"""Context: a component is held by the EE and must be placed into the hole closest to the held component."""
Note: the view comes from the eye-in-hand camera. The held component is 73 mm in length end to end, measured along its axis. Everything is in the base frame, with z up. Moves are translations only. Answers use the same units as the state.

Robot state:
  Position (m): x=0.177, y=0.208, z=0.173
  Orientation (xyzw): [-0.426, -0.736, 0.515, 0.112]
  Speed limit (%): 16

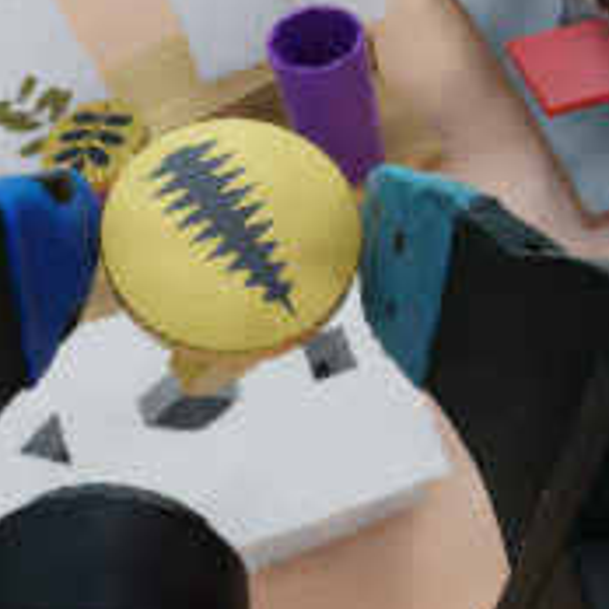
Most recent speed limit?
16%
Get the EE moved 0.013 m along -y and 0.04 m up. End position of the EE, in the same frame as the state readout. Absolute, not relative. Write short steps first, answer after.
Now at x=0.177, y=0.208, z=0.173
Move by x=0.000, y=-0.013, z=0.040
x: 0.177 + 0.000 = 0.177
y: 0.208 - 0.013 = 0.195
z: 0.173 + 0.040 = 0.213
So: x=0.177, y=0.195, z=0.213
